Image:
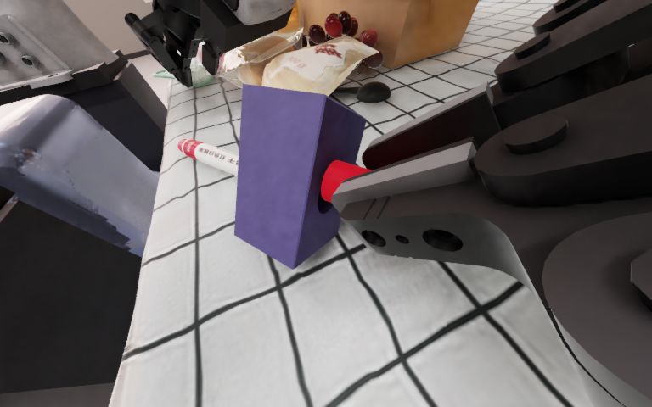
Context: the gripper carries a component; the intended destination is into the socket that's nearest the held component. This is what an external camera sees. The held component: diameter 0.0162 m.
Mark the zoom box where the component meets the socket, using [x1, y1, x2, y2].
[260, 100, 400, 240]
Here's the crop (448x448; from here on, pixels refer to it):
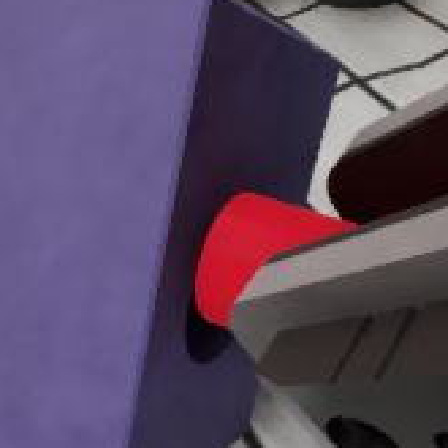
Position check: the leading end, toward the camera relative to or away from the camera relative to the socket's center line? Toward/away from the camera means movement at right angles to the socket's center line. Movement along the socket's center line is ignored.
toward
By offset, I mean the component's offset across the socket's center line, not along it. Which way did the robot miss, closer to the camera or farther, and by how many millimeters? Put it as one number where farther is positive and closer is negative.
-5 mm
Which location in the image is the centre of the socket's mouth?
(225, 295)
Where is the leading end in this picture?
(230, 258)
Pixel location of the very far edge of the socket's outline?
(250, 302)
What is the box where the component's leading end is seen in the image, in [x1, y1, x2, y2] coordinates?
[194, 191, 260, 320]
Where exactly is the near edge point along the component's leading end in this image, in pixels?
(202, 246)
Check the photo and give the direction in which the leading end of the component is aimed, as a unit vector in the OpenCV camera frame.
[-0.86, -0.33, 0.39]
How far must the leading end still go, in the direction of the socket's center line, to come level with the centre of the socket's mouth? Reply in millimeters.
1 mm
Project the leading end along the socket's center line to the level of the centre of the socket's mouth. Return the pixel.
(221, 255)
